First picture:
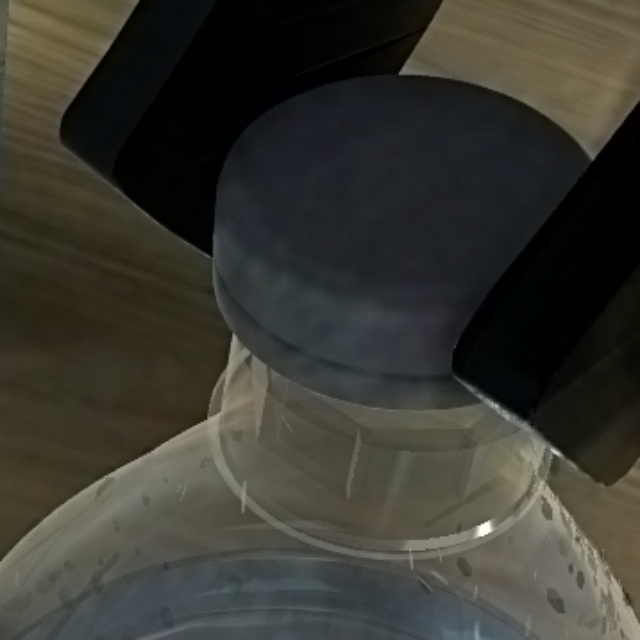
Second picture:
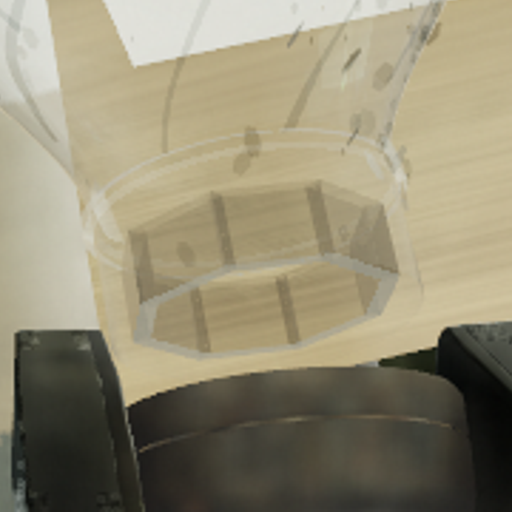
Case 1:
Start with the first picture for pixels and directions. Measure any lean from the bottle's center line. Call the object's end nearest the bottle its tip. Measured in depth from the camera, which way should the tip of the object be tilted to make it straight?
Toward the camera

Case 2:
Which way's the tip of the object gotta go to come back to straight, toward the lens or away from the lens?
Toward

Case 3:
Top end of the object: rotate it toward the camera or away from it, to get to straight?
Away

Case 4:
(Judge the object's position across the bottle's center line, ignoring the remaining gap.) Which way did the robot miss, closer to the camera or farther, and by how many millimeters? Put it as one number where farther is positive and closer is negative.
-1 mm

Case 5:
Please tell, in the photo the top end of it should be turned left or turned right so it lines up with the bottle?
right

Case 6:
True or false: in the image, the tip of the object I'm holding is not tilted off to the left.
True

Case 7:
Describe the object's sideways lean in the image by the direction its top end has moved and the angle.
Left, 6°
